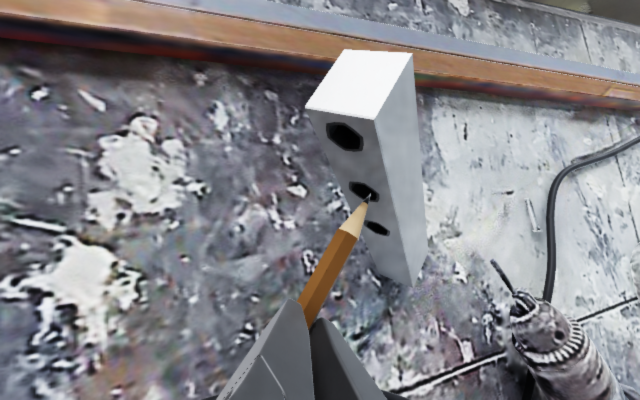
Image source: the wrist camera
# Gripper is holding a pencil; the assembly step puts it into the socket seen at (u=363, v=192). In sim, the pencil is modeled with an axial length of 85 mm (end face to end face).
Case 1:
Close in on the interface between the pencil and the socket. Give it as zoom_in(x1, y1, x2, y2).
zoom_in(300, 100, 470, 270)
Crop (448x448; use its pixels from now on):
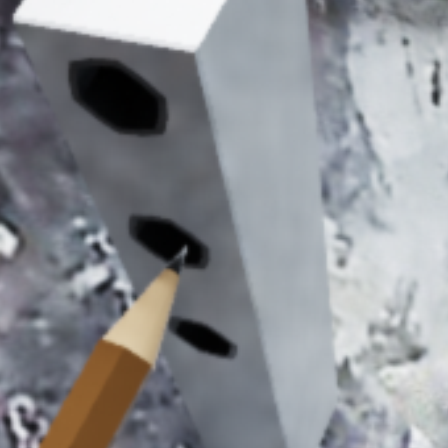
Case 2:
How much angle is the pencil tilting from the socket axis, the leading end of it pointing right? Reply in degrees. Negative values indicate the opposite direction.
1
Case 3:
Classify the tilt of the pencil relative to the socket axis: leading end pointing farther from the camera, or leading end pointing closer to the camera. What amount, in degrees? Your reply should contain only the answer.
Closer, 6°
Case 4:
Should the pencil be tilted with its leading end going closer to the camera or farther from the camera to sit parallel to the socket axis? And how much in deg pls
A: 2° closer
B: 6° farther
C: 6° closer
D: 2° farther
B
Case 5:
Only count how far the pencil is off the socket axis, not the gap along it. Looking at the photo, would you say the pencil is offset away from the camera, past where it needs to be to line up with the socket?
No
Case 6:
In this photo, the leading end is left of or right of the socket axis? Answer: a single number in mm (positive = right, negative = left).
2
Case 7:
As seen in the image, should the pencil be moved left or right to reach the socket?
Left
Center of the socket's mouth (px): (168, 242)
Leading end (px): (187, 245)
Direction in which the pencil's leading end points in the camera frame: [0.50, -0.83, 0.25]
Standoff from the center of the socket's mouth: 6 mm
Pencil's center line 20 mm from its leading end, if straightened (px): (110, 393)
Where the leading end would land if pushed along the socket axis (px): (209, 203)
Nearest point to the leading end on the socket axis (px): (148, 279)
